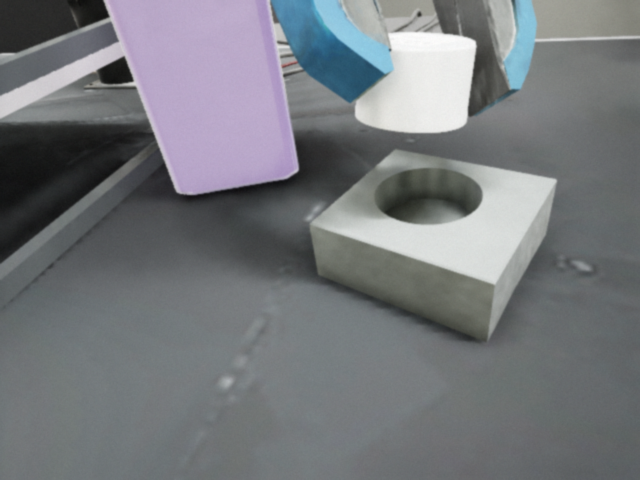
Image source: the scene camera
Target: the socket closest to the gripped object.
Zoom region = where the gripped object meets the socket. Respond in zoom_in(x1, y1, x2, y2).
zoom_in(210, 0, 540, 330)
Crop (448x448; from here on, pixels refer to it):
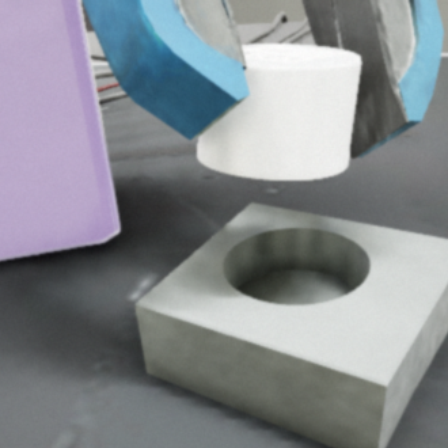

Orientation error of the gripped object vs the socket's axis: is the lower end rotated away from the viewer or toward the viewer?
toward

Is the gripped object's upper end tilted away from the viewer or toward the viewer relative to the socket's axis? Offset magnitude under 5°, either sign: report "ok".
away

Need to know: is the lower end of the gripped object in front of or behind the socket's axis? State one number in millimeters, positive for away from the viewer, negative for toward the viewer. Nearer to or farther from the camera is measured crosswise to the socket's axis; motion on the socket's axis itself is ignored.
2.6

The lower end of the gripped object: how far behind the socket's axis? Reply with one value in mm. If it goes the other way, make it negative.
2.6

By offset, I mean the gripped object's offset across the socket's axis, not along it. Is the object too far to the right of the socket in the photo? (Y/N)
N

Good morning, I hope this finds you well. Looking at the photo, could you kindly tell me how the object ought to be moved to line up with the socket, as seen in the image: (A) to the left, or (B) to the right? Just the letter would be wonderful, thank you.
B
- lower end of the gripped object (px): [271, 159]
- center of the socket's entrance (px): [294, 263]
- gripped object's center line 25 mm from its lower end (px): [280, 61]
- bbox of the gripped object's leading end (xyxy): [197, 139, 348, 182]
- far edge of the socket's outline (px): [293, 227]
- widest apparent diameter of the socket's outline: 147 px
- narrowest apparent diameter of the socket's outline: 77 px
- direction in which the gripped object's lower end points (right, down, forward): [0.01, 0.86, 0.52]
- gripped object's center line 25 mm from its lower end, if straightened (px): [270, 64]
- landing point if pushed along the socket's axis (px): [272, 259]
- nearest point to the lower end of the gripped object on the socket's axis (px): [295, 161]
